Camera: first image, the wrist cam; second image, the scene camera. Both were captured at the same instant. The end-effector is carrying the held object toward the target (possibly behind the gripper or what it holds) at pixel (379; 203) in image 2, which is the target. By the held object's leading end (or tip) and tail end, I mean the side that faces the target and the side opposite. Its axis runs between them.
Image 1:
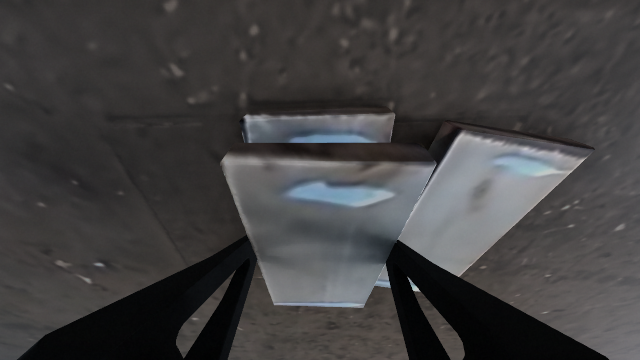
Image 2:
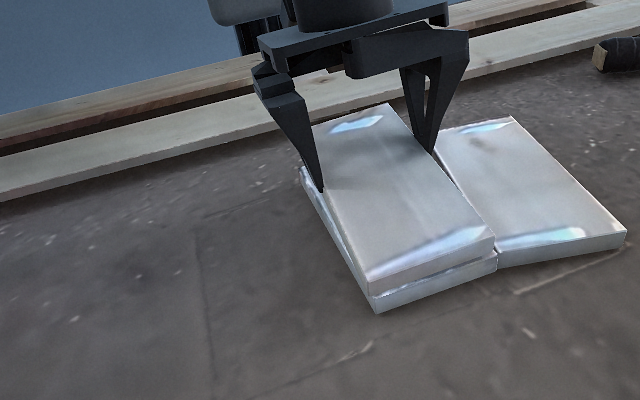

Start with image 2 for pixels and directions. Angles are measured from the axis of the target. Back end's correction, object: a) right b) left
b
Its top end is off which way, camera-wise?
Toward the camera.
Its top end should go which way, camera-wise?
Away from the camera.
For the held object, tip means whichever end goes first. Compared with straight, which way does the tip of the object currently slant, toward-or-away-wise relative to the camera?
Away from the camera
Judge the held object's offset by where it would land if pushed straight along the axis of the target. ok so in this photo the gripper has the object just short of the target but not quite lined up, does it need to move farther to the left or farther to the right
farther to the left
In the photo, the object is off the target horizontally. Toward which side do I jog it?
The left side
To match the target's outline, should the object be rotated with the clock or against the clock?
against
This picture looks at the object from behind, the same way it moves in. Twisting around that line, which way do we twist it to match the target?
Counterclockwise.
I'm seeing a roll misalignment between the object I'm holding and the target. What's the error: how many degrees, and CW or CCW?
3.2° CW
